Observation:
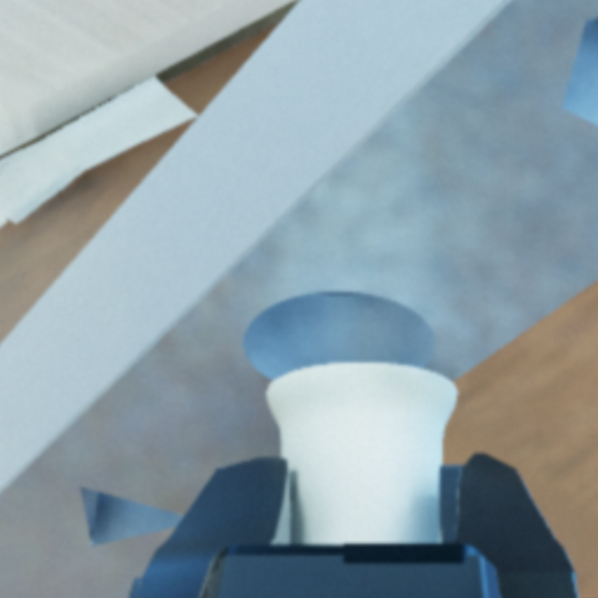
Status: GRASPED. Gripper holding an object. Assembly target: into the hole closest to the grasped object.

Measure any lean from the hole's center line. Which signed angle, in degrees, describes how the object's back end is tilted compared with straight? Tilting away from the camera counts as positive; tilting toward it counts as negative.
+13°
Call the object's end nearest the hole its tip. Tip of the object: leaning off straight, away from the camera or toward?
Toward
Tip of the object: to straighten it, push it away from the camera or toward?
Away
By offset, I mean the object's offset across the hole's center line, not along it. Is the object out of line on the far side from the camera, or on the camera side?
On the camera side, 2 mm.
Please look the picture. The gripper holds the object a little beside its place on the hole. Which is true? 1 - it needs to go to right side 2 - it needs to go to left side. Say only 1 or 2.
2
